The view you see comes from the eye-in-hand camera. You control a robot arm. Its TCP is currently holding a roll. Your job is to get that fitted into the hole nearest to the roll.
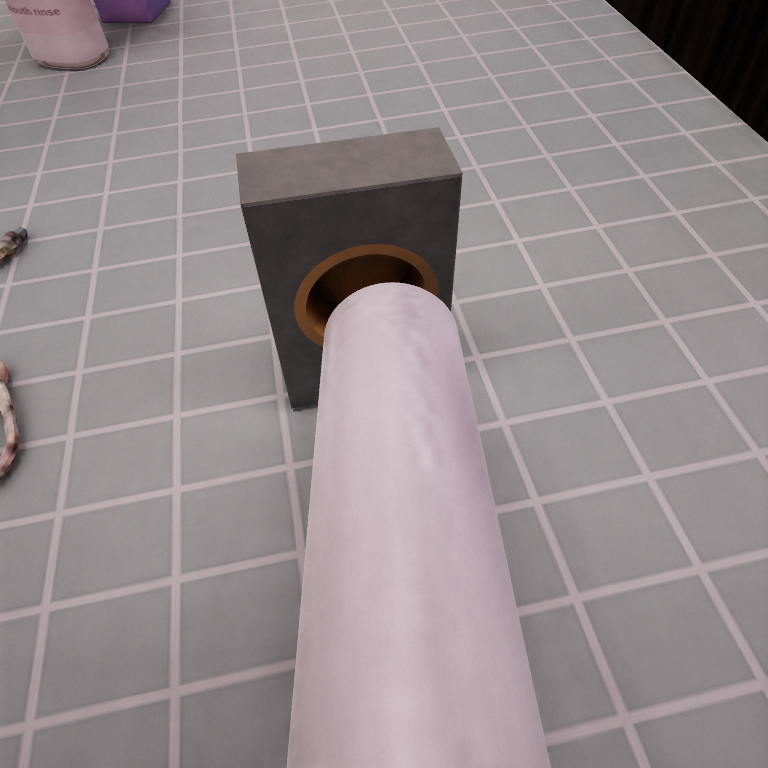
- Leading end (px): (390, 338)
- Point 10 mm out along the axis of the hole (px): (372, 322)
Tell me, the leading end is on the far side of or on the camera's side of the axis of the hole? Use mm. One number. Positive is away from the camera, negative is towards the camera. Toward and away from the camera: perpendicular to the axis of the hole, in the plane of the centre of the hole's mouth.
-6.4
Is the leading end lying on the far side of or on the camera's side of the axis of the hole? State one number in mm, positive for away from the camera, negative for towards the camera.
-6.4
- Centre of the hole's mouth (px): (367, 303)
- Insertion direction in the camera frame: [-0.20, -0.76, 0.62]
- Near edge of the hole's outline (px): (353, 257)
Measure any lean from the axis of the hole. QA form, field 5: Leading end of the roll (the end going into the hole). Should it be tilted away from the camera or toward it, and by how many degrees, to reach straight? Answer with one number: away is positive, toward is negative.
-13.0°
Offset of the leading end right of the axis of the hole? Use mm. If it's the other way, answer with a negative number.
+4.9
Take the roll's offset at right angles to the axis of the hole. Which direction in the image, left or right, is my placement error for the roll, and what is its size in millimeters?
Right, 4.9 mm
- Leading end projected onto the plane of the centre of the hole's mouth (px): (376, 288)
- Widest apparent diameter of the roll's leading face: 131 px
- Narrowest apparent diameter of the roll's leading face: 107 px
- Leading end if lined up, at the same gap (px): (380, 353)
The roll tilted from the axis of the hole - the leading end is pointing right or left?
Right
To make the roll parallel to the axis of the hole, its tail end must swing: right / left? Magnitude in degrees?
Right, 7.4°
